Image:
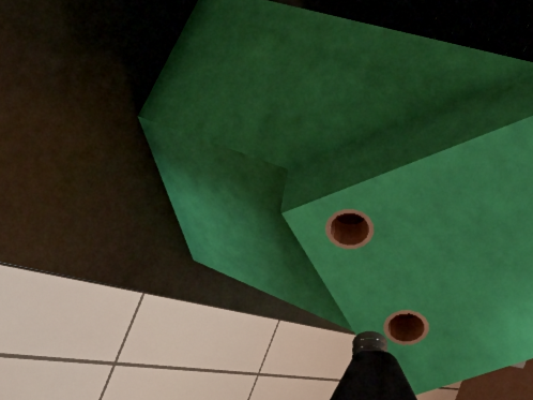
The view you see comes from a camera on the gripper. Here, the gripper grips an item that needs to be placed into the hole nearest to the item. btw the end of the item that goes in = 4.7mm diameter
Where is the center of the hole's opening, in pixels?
(349, 229)
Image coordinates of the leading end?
(370, 340)
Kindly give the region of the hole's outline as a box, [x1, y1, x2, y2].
[330, 213, 369, 245]
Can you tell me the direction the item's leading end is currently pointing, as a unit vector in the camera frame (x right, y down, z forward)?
[0.04, -0.54, 0.84]
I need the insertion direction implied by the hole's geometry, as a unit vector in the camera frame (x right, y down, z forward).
[0.04, -0.49, 0.87]
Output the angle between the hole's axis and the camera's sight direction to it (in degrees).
35°
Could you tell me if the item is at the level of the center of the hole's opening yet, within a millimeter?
No
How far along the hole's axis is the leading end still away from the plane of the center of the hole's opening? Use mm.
29 mm
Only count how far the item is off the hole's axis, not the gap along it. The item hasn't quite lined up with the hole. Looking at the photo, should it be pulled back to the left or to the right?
It should be pulled back to the left.
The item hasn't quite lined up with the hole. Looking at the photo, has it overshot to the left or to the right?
It has overshot to the right.
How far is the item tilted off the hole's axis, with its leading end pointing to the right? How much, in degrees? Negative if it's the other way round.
0
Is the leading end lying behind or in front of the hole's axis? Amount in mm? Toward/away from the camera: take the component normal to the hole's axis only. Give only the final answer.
In front, 2 mm
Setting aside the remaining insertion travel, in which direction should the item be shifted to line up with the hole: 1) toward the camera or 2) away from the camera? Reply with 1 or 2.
2
